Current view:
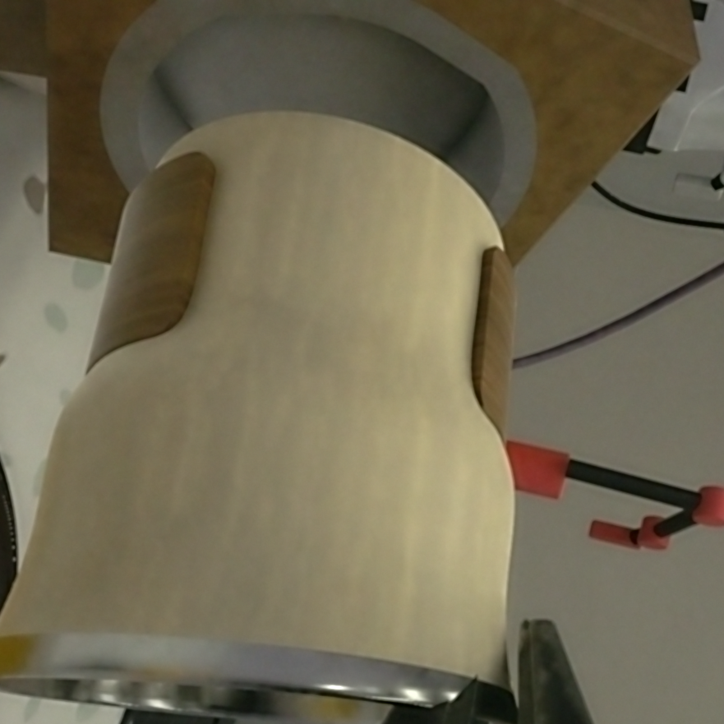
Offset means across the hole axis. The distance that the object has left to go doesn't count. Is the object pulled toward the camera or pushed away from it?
pulled
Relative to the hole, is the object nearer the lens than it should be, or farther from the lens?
Nearer
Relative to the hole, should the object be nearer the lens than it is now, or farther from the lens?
Farther
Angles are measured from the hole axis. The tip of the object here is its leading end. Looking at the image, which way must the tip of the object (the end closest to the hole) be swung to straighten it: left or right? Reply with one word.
left
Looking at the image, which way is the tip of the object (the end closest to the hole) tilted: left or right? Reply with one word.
right
